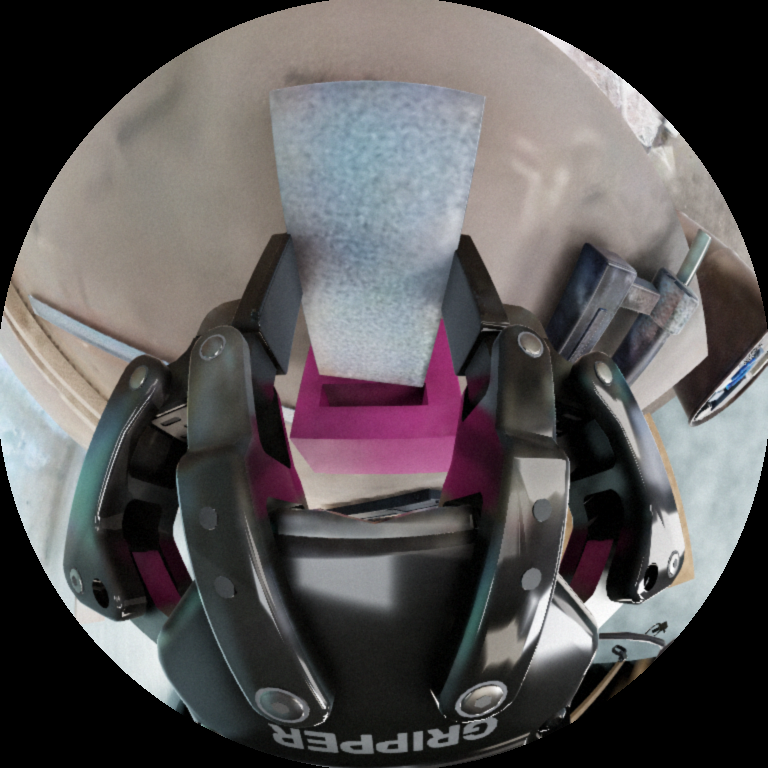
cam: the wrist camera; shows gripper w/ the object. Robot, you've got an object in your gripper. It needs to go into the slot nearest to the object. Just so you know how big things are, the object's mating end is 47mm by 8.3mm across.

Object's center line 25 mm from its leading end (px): [371, 334]

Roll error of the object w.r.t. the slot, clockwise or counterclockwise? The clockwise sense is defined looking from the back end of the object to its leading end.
Clockwise

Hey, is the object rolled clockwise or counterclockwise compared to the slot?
Clockwise
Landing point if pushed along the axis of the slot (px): [372, 391]
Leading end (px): [371, 374]
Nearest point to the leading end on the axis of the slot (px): [371, 376]

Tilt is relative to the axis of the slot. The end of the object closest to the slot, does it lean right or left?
It leans left.

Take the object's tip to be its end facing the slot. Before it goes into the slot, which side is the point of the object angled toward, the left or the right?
It's angled toward the left.
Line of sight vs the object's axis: 36.5°
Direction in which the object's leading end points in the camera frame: [-0.04, 0.56, 0.82]

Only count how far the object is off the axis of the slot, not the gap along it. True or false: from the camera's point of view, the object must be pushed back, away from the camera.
False

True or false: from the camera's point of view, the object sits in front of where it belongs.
False
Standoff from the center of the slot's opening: 13.4 mm
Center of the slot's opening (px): [373, 394]

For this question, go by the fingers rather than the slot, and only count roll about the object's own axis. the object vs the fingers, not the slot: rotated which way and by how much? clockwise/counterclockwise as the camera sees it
clockwise, 8.9°

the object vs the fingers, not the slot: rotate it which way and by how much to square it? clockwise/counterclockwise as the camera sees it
counterclockwise, 8.9°
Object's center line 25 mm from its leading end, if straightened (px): [367, 331]

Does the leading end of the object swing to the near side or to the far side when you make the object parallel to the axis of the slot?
Near side

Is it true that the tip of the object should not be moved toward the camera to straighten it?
No
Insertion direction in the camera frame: [0.02, 0.61, 0.79]
